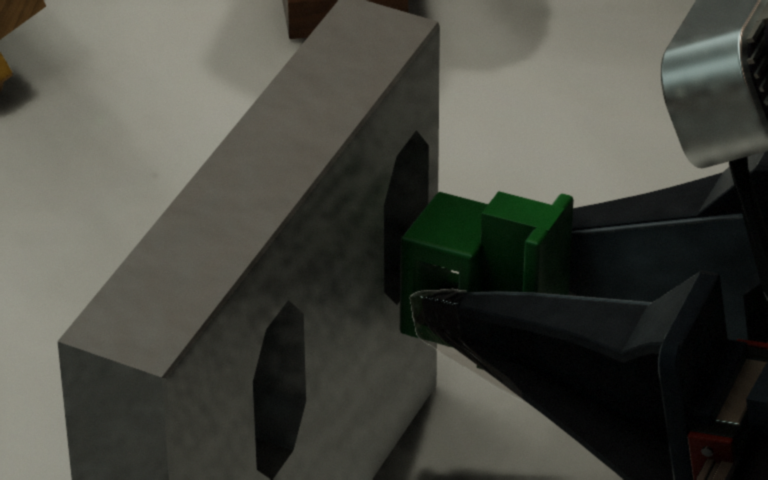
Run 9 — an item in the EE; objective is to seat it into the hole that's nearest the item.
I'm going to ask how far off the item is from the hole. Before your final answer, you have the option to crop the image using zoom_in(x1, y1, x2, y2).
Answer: zoom_in(230, 60, 630, 460)
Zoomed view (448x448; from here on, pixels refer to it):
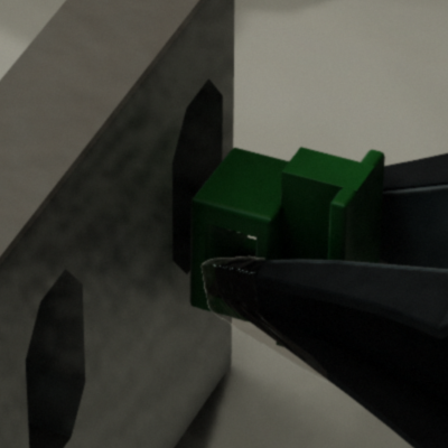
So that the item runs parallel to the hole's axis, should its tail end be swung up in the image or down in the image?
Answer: Down
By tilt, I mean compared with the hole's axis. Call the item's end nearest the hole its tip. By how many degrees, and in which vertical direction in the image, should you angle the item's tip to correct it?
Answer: 3° up
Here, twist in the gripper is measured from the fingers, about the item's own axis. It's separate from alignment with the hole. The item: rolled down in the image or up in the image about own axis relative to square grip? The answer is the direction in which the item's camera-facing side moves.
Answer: Up
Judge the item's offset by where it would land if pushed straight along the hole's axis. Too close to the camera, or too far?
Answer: Too far.
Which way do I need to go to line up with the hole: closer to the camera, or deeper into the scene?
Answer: Closer to the camera.
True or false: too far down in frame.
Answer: True
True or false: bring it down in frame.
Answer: False
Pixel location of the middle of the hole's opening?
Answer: [197, 178]
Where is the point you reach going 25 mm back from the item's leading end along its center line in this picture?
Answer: [321, 256]
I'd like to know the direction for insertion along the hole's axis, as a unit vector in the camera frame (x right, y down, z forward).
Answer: [-0.90, -0.29, 0.33]
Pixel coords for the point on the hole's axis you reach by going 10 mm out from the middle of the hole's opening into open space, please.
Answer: [241, 192]
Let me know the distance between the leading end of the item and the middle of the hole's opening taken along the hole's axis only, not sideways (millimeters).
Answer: 4.3 mm
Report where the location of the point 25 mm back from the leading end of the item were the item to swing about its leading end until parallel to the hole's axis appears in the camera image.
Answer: [320, 261]
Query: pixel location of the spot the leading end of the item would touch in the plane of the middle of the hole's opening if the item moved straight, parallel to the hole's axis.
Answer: [191, 220]
